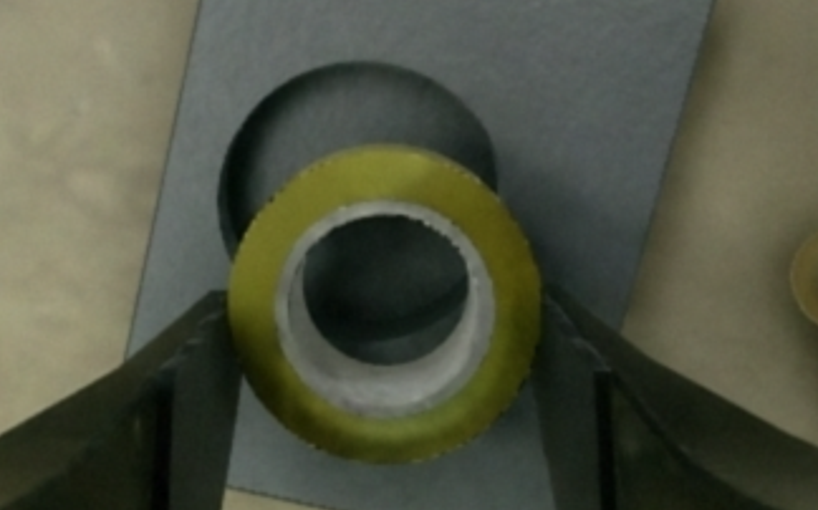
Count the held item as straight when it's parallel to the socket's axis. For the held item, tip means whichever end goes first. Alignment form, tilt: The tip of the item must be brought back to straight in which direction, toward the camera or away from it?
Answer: The tip must be brought back 6° toward the camera.

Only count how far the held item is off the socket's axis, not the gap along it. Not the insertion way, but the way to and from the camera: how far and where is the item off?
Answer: 11 mm too far from the camera

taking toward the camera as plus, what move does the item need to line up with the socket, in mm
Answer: +11 mm

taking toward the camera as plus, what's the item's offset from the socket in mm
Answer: -11 mm

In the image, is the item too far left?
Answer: No
